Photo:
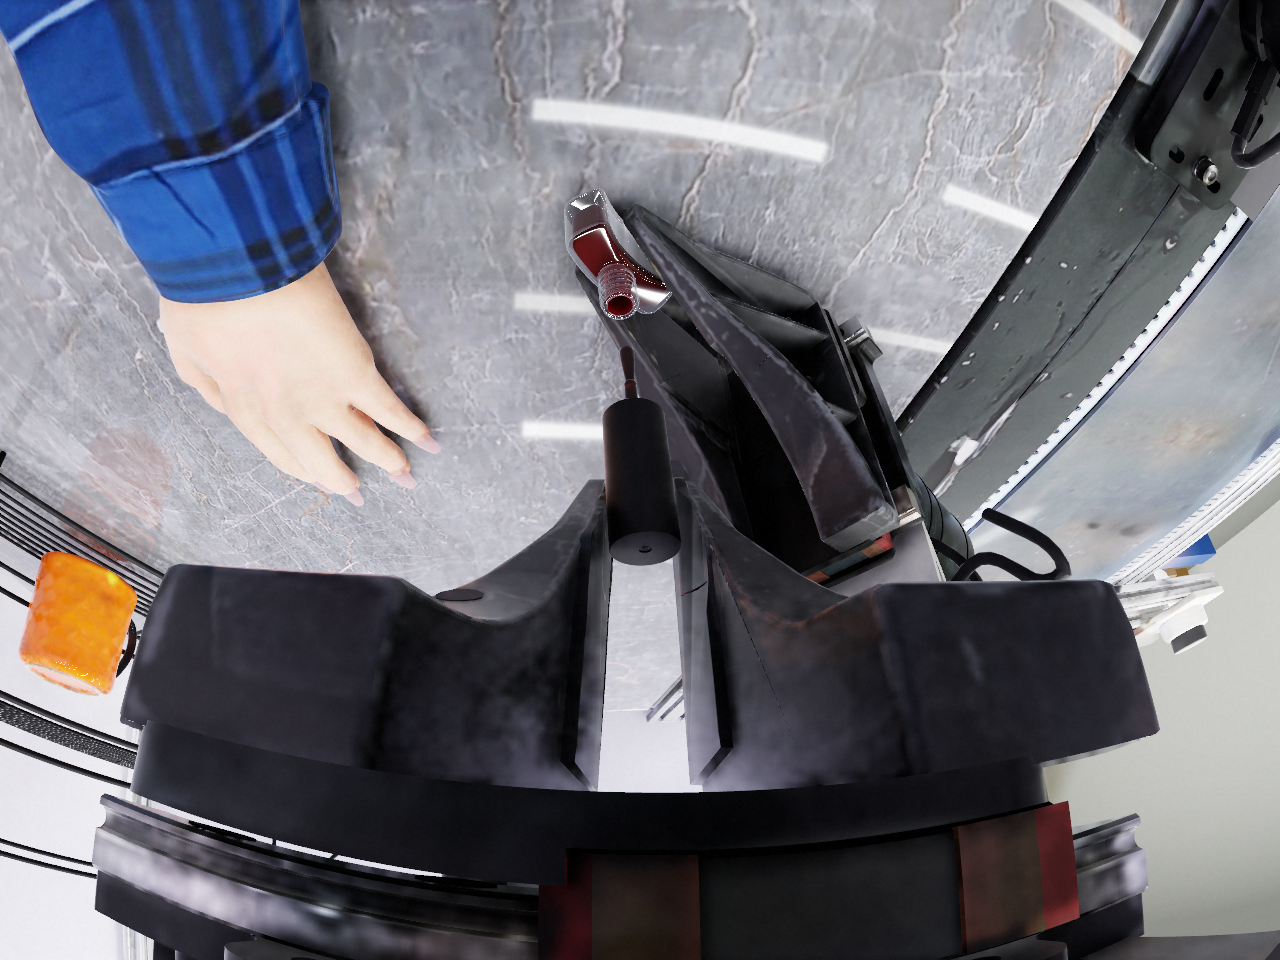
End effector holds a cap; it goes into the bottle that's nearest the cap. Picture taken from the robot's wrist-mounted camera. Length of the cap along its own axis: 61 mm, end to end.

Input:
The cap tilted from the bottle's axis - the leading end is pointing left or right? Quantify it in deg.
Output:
1° right
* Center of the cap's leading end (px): [626, 349]
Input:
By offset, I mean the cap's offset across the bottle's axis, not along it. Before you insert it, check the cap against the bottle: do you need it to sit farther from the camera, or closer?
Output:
Farther
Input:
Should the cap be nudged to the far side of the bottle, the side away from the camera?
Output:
Yes
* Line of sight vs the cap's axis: 42°
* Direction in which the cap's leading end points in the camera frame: [-0.08, -0.81, 0.58]
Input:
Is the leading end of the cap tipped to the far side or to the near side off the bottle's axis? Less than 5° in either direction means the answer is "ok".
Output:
ok
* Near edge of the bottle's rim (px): [619, 296]
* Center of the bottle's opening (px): [620, 306]
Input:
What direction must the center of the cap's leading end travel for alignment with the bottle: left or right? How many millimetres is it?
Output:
0.5 mm left
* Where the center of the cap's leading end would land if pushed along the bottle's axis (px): [620, 297]
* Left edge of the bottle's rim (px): [607, 307]
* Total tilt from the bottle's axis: 1°
